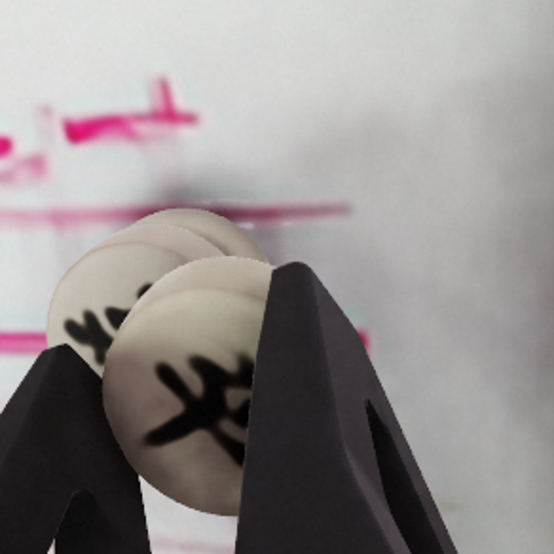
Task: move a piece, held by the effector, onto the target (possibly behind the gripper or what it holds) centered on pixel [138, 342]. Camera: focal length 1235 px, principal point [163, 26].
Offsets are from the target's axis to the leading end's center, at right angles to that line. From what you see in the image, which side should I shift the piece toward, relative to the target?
The left
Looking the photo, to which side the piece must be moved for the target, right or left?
Left
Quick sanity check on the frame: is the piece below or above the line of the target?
Above
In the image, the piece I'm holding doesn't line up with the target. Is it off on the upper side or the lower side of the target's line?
upper
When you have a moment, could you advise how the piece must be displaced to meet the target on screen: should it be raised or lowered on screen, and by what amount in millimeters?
Lowered, 4.0 mm
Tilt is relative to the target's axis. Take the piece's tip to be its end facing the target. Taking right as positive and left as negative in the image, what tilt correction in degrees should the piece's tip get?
2°
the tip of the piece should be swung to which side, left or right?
right
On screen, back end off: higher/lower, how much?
Lower, 4°
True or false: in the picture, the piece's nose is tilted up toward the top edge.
True
